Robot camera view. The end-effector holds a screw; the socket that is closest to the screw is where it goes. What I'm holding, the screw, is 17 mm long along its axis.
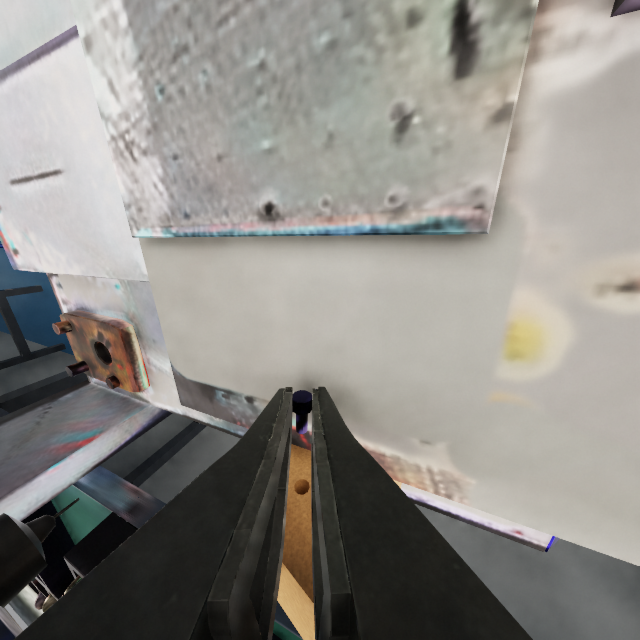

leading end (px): (301, 430)
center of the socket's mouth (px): (301, 486)
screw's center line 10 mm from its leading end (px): (301, 410)
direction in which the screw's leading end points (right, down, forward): [-0.03, 0.95, 0.30]
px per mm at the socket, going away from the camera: 2.2
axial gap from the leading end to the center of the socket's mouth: 2.8 cm
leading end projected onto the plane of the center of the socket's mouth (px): (302, 478)

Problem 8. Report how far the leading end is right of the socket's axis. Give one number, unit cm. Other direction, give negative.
0.0

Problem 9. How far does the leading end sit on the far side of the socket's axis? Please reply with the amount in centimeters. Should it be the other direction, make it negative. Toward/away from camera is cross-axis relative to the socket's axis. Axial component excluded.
0.4

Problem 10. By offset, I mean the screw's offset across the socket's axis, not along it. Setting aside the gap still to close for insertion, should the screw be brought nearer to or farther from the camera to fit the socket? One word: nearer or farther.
nearer

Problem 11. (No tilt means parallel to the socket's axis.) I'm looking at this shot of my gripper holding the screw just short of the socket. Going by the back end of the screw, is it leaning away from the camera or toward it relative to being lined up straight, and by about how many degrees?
Away from the camera, 3°

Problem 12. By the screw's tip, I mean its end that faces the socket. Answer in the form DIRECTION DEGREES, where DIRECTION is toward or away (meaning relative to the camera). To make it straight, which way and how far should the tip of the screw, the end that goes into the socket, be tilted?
away 3
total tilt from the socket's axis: 3°
